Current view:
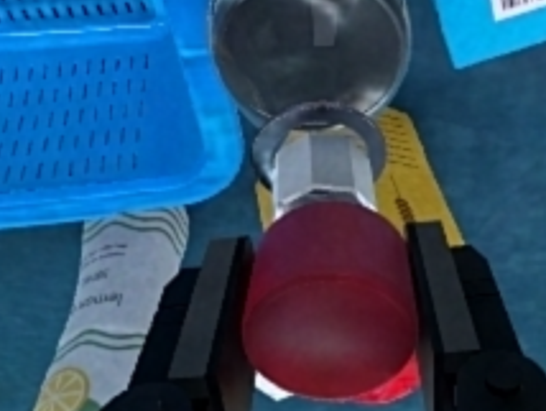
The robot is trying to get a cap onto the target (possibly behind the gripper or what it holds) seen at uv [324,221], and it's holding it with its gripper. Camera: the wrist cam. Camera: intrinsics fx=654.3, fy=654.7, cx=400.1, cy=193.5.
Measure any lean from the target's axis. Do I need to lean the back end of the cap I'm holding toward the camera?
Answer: No.
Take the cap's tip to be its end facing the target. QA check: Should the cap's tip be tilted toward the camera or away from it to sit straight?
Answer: The tip should be tilted 14° toward the camera.
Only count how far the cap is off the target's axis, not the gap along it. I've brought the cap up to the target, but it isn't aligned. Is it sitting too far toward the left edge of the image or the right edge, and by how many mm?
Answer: The right edge, 0.9 mm
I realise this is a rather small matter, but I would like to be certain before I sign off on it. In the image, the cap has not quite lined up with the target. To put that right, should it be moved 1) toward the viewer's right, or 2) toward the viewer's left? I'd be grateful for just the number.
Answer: 2
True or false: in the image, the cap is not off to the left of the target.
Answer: True
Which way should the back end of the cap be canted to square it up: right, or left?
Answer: It should be canted right.
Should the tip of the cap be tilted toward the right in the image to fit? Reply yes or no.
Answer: no
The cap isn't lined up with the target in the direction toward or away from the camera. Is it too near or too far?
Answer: Too near
